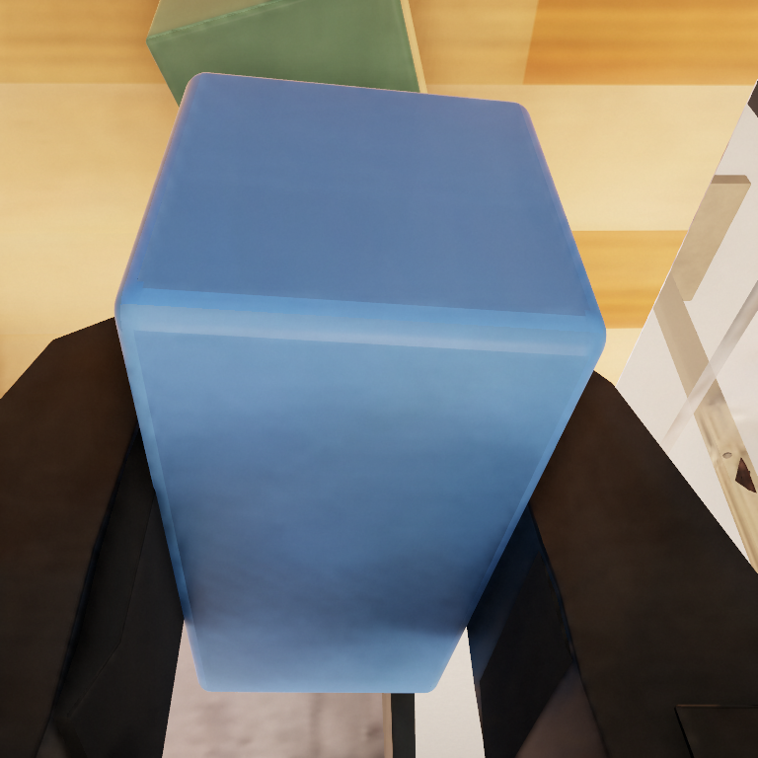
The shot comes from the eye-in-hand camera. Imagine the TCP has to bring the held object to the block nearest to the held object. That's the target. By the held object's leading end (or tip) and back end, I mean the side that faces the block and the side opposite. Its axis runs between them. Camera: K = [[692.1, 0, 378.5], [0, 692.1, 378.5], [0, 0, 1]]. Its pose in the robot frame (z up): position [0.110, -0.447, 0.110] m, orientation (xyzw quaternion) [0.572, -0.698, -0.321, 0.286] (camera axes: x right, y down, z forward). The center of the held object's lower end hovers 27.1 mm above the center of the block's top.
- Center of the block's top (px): [340, 216]
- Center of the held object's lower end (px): [338, 342]
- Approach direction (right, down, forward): [-0.03, -0.78, 0.63]
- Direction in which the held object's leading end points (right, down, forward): [-0.03, -0.72, 0.69]
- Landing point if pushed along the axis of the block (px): [339, 197]
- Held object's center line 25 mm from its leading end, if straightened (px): [337, 545]
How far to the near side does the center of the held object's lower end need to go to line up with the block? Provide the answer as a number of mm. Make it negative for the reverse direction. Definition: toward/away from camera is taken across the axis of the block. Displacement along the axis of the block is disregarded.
-3.3
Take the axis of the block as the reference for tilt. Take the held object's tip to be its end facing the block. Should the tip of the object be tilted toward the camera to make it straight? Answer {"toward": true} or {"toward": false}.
{"toward": true}
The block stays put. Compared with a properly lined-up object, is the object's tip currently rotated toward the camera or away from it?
The tip is rotated 4° away from the camera.
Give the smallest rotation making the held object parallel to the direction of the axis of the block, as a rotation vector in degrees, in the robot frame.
[-1, -4, 0]
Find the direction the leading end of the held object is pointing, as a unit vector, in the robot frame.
[-0.07, 0.02, -1.00]
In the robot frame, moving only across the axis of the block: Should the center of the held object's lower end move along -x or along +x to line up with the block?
-x
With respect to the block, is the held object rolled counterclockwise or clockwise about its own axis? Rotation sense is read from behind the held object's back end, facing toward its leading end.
Clockwise
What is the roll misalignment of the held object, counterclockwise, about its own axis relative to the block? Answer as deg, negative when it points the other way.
-21
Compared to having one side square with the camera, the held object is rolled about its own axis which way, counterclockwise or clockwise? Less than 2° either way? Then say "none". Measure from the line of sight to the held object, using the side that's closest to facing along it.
Clockwise
